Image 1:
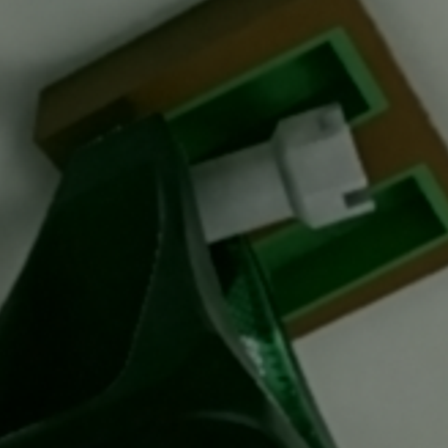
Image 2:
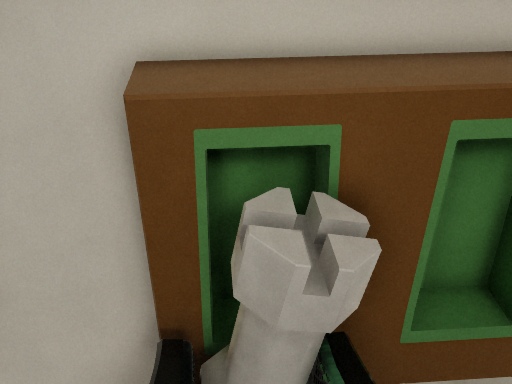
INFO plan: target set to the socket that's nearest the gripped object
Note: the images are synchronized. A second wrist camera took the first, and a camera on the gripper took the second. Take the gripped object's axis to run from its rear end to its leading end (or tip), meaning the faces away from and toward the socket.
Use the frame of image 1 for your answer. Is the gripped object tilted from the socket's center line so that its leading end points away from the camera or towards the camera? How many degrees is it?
1 deg towards
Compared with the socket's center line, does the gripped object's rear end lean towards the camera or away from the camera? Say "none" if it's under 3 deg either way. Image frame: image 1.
none
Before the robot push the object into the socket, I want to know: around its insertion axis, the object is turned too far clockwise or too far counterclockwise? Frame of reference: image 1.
Too far clockwise
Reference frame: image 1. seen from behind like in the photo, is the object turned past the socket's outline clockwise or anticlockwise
clockwise
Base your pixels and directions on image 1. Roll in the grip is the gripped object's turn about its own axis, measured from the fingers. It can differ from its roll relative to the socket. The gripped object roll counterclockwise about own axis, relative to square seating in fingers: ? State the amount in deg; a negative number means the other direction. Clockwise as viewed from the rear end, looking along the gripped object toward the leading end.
-10
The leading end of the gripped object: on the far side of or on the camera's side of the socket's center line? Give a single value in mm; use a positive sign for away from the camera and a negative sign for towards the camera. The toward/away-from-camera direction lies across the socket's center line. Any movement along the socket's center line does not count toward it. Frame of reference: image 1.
2
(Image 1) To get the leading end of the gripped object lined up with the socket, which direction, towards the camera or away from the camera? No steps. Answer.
towards
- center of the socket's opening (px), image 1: (254, 125)
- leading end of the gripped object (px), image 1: (238, 148)
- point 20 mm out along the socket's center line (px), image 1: (270, 197)
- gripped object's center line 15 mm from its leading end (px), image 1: (249, 204)
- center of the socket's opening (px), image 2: (267, 255)
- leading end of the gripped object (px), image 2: (271, 286)
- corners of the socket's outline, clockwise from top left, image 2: (198, 149), (336, 144), (320, 336), (212, 342)
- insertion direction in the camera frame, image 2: [-0.07, -0.53, 0.85]
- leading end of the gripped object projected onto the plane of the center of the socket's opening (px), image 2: (269, 274)
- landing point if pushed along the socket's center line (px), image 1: (236, 136)
